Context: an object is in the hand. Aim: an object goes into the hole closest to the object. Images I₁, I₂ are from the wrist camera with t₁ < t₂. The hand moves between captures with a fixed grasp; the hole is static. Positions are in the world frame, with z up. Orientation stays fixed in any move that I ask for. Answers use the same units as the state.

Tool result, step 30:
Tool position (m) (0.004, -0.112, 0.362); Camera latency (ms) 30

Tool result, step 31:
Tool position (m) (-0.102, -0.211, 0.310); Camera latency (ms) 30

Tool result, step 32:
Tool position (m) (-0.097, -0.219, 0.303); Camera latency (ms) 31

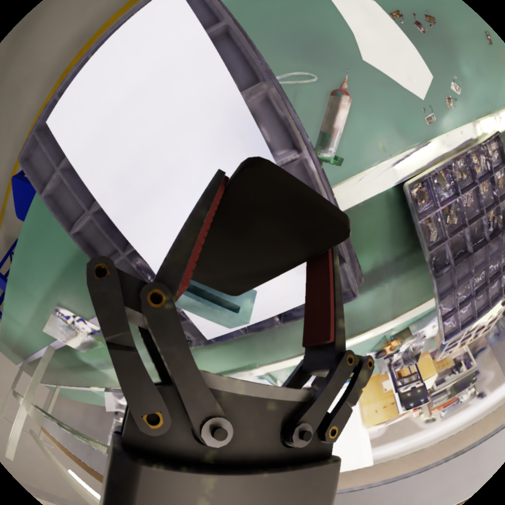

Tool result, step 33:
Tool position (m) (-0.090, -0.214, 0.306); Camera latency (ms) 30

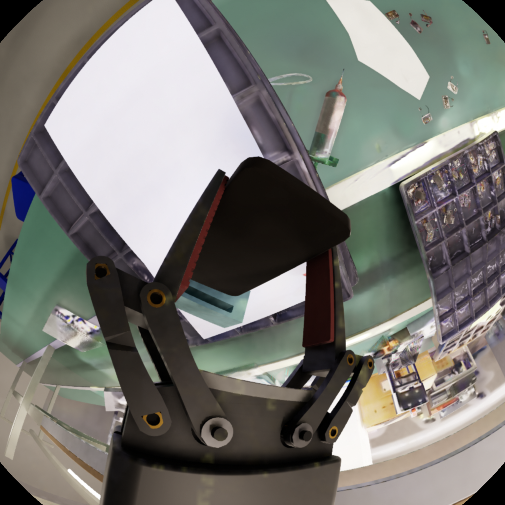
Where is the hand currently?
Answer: (-0.090, -0.214, 0.306)
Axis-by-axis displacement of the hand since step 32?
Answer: (0.007, 0.005, 0.003)
